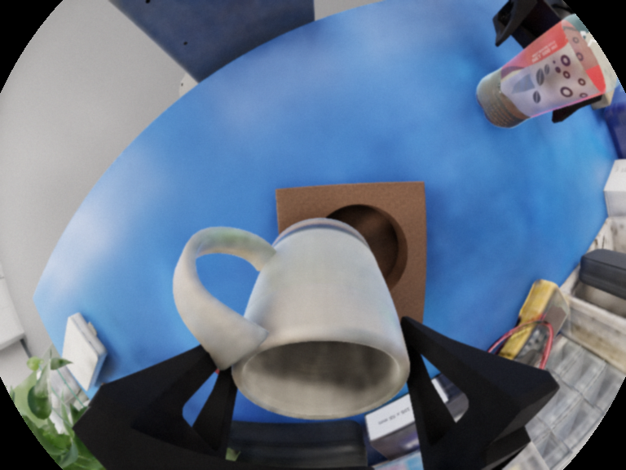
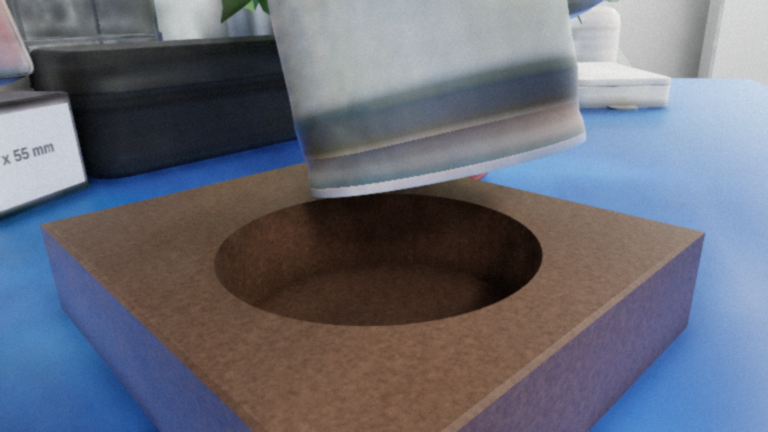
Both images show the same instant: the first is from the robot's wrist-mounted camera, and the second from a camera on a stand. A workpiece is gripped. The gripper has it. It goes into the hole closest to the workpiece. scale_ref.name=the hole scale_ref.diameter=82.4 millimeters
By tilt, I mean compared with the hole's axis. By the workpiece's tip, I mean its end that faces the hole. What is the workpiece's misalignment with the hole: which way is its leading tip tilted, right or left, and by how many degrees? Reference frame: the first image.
Left, 2 degrees
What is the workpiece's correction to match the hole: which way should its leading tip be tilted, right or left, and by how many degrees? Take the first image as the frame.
Right, 2 degrees
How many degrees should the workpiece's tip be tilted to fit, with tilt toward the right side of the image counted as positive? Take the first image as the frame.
2°
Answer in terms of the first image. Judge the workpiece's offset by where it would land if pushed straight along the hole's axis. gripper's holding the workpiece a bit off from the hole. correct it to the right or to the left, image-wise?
to the right
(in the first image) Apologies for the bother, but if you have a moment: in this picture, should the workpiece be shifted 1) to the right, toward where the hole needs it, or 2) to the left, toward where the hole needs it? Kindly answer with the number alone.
1
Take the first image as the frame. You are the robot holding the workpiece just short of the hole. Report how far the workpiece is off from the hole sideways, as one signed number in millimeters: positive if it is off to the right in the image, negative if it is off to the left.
-32 mm
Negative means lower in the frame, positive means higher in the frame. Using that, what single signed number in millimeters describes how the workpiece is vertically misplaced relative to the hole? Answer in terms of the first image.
-8 mm
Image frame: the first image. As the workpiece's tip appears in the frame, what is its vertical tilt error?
Tip tilted up
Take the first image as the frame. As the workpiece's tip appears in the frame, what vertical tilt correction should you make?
Tip tilted down
